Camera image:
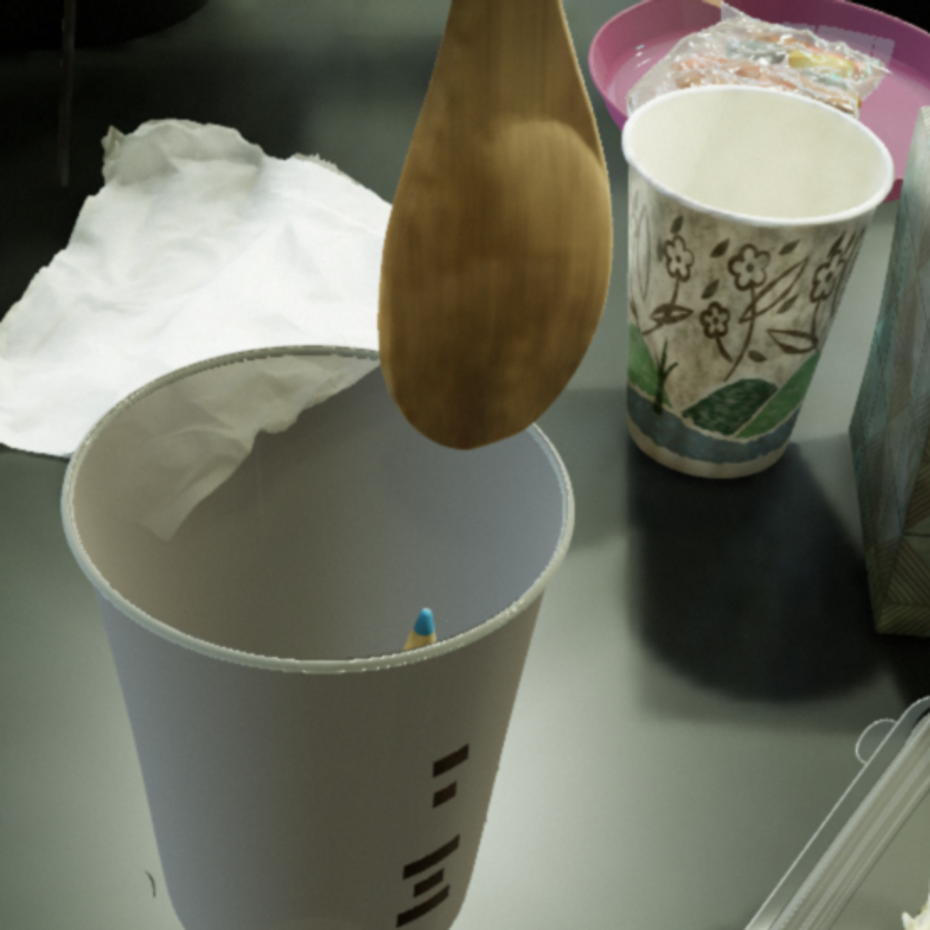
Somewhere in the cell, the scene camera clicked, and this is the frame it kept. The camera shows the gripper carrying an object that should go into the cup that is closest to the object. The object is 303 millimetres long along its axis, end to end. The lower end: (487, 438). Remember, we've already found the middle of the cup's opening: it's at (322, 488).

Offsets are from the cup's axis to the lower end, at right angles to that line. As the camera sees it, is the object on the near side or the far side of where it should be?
the far side
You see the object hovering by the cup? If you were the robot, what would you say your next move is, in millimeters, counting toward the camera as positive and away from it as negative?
+15.1 mm
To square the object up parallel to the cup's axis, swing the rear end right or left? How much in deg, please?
right, 4°
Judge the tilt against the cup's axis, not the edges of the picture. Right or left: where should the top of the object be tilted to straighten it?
right
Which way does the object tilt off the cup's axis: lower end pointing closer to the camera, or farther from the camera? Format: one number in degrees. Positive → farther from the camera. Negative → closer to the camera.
2
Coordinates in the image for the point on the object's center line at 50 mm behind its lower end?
(488, 222)
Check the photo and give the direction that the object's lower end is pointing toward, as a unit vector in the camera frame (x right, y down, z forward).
[-0.03, 0.70, 0.71]
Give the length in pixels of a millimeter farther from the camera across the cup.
3.3
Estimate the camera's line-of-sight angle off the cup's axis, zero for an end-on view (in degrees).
51°
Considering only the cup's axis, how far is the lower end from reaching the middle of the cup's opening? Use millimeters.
2.9 mm
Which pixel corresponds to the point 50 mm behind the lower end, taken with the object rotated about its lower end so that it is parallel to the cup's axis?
(506, 218)
